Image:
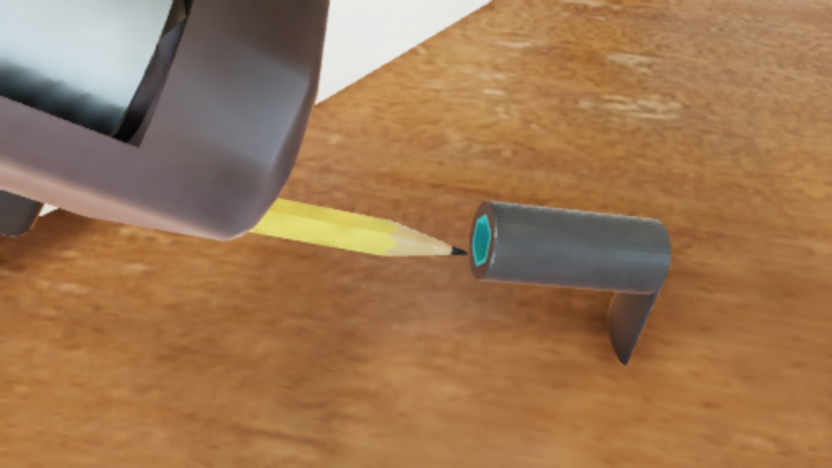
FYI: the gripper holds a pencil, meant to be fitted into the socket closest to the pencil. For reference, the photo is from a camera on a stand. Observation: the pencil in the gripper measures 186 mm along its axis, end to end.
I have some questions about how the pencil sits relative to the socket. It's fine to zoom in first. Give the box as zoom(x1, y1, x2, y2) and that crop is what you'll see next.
zoom(310, 140, 540, 370)
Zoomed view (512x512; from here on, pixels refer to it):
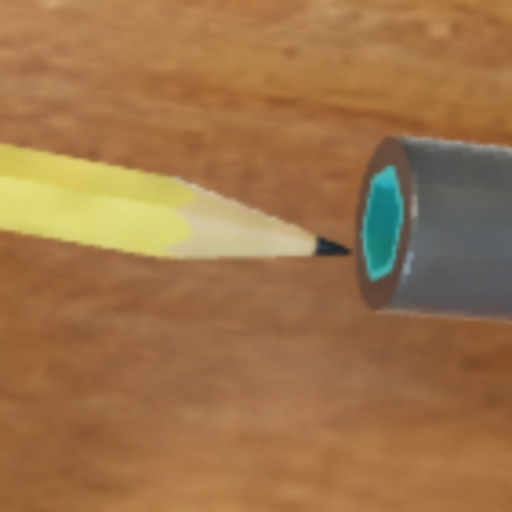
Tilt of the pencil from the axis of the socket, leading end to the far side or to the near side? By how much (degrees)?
Far side, 8 degrees
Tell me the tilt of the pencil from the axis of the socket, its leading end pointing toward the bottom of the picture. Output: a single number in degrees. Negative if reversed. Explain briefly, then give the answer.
Leading end at (352, 252)
30 mm back along its center line: (56, 196)
If it were straight, that would be at (43, 224)
The difference has a component of 29.1 px toward the top of the picture
At about 10.88 px/mm, that's 29.1 / 10.88 = 2.7 mm
Its tail end leans asin(2.7 / 30) = 5° that way, so its leading end points toward the bottom of the picture
Final answer: 5
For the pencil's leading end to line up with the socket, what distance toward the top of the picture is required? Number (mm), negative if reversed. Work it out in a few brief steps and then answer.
Leading end at (352, 252), socket at (381, 223)
Gap along the axis ≈ 2.9 mm
Pushed straight in, it lands at (380, 255)
Its miss has a component of 31.9 px toward the bottom of the picture
Scale that way ≈ 10.21 px/mm
Offset = 31.9 / 10.21 = 3.1 mm
Final answer: 3.1
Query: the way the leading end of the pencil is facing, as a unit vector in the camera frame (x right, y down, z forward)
[0.91, 0.18, 0.37]
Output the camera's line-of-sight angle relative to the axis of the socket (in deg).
72 degrees
